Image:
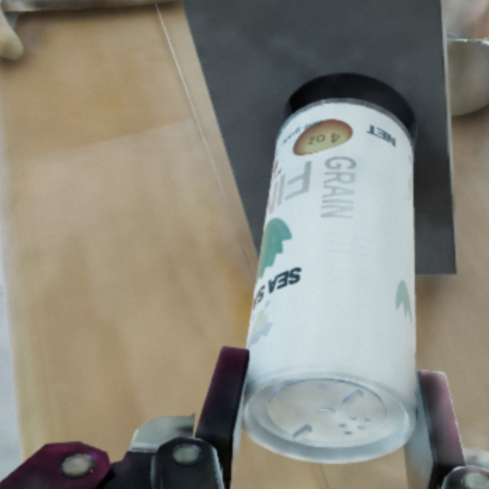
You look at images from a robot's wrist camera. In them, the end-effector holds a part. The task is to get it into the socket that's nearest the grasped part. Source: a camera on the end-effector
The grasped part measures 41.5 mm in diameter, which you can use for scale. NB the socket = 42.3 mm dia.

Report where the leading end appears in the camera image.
(344, 152)

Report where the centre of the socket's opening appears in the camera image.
(348, 131)

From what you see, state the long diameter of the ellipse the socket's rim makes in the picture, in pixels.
136 px

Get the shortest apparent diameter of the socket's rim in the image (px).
109 px

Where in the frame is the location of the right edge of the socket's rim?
(416, 141)

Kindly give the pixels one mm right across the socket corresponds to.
3.2

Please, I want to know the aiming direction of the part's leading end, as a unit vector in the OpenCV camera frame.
[0.04, -0.74, 0.67]

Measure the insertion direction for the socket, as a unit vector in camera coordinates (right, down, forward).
[0.09, -0.70, 0.70]

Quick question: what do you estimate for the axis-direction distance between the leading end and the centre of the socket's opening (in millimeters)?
11.1 mm

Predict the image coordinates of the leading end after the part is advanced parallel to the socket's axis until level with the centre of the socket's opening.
(347, 129)

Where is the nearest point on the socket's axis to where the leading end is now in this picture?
(345, 153)

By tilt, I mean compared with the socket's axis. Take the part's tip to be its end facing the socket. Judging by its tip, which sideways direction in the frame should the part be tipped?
Right

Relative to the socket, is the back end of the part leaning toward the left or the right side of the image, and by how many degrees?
Toward the right side, 3.2 degrees

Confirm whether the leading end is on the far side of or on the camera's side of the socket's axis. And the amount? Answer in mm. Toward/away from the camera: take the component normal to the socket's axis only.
Camera's side, 0.6 mm

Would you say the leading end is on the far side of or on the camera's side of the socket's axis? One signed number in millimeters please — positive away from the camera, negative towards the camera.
-0.6

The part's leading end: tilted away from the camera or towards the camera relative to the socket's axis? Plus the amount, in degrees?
Towards, 2.6°

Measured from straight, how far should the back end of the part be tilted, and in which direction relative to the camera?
2.6°, toward the camera

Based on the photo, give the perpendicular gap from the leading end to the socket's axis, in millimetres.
0.6 mm
